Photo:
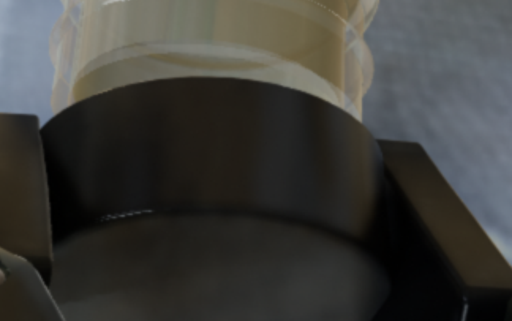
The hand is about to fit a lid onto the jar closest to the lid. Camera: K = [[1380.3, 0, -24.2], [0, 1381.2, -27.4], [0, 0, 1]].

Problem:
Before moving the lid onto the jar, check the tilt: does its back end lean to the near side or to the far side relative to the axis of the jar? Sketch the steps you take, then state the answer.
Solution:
If it were straight, the lid would be seen about 66° from end-on
It's seen about 61° from end-on
Its back end leans 66 - 61 = 5° to the near side, so its leading end points to the far side
Answer: near side
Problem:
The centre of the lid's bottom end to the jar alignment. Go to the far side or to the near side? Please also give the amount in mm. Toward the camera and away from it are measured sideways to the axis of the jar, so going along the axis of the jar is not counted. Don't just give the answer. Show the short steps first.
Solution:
Leading end at (200, 171), jar at (202, 120)
Gap along the axis ≈ 5.6 mm
Pushed straight on, it lands at (203, 128)
Its miss has a component of 7.4 px to the far side
Scale that way ≈ 3.73 px/mm
Offset = 7.4 / 3.73 = 2.0 mm
Answer: near side, 2.0 mm
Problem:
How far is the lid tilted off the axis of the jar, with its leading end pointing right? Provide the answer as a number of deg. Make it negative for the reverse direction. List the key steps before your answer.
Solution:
Leading end at (200, 171)
10 mm back along its center line: (202, 248)
If it were straight, that would be at (194, 251)
The difference has a component of 8.4 px right
At about 8.94 px/mm, that's 8.4 / 8.94 = 0.9 mm
Its back end leans asin(0.9 / 10) = 5° that way, so its leading end points left
Answer: -5
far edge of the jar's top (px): (197, 183)
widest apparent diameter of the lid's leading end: 357 px
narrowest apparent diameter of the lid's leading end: 177 px
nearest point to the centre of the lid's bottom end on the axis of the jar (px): (199, 163)
